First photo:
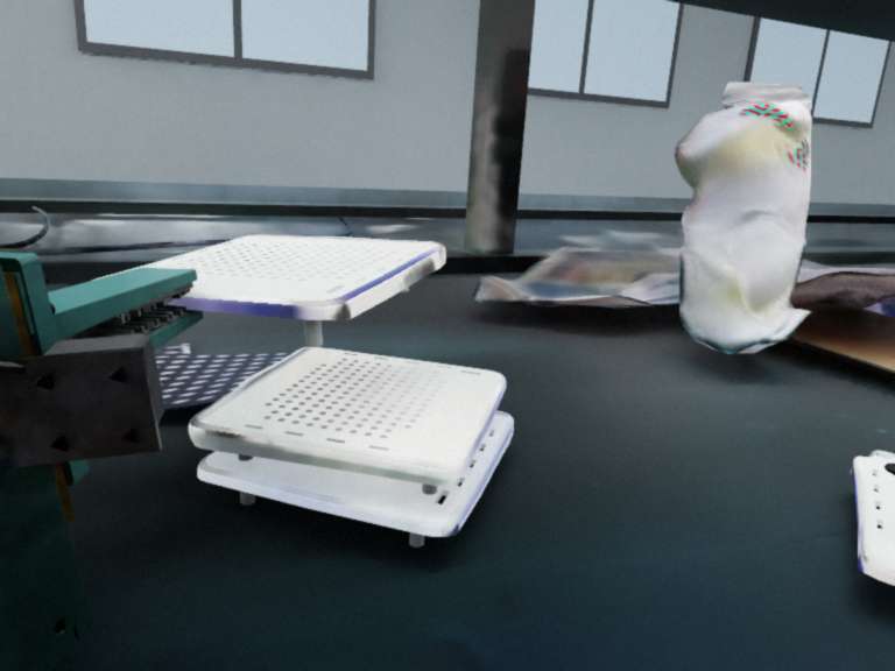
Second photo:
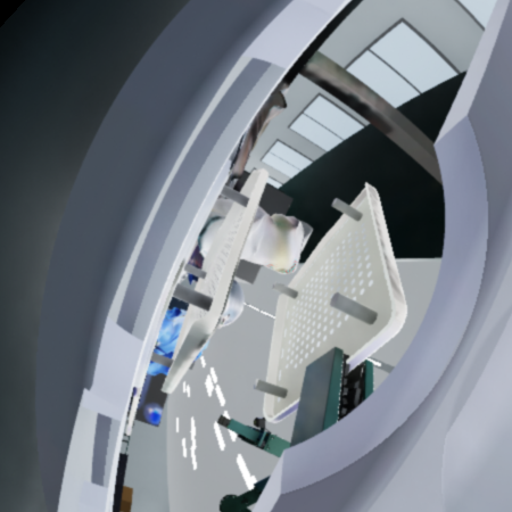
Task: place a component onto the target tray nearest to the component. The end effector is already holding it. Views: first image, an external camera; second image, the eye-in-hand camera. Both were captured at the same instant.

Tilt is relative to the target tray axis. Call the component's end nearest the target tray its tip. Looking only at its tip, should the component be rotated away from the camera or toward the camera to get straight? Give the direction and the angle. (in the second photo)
Toward the camera, 5°
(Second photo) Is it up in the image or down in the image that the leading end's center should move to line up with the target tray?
down
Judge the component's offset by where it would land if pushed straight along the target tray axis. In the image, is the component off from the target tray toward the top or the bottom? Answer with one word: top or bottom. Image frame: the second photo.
top
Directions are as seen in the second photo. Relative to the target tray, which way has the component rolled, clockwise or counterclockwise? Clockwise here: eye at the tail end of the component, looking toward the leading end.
clockwise
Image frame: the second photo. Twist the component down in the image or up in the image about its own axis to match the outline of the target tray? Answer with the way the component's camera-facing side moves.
down
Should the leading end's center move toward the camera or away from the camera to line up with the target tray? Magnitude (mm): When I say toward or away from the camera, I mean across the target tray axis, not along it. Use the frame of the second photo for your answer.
33.1 mm away
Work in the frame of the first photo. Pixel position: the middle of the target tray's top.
[364, 392]
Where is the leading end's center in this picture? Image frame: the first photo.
[284, 307]
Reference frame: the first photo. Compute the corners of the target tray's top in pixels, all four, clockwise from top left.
[174, 420], [301, 343], [509, 371], [462, 469]
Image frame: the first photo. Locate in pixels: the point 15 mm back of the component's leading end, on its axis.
[281, 275]
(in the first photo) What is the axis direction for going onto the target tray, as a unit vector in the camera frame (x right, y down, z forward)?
[-0.06, 0.96, 0.28]
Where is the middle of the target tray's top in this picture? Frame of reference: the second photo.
[213, 285]
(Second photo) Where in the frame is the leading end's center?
[294, 290]
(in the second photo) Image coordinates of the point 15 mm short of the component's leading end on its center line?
[317, 300]
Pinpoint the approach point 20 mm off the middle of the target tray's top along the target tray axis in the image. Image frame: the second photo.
[241, 297]
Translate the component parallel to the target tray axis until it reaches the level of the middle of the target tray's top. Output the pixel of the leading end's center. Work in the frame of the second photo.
[231, 260]
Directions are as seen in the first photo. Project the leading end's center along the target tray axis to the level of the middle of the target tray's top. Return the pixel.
[285, 387]
